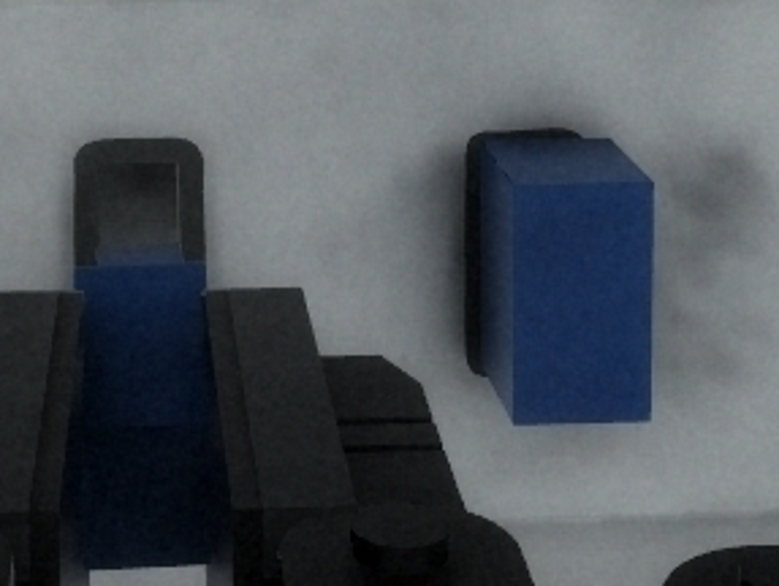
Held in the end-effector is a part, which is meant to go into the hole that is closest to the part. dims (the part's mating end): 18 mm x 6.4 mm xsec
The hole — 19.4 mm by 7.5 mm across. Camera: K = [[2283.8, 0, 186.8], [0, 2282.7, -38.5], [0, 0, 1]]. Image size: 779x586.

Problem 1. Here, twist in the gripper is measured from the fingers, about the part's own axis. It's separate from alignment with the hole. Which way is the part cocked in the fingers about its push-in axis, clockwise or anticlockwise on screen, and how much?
anticlockwise, 2°

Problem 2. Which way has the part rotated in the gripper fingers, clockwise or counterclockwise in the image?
Counterclockwise

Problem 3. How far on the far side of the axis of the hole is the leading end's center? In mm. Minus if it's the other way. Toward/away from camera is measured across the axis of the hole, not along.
-2.5

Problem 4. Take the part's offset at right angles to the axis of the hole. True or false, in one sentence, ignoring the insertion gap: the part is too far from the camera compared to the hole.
False, it is not too far from the camera.

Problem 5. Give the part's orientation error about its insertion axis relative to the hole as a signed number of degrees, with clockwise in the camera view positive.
-2°

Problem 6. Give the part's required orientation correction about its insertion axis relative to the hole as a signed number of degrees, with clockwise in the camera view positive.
2°

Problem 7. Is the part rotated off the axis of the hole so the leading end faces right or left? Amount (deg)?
Right, 1°
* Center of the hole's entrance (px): (140, 266)
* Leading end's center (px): (144, 357)
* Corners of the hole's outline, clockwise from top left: (96, 163), (180, 161), (184, 368), (101, 370)
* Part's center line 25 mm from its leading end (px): (146, 486)
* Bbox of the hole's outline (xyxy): [96, 161, 184, 370]
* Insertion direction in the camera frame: [-0.04, -0.15, 0.99]
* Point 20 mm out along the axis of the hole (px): (145, 336)
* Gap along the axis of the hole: 32.8 mm
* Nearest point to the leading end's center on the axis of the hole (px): (149, 388)
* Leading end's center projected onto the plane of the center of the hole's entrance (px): (136, 240)
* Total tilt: 1°
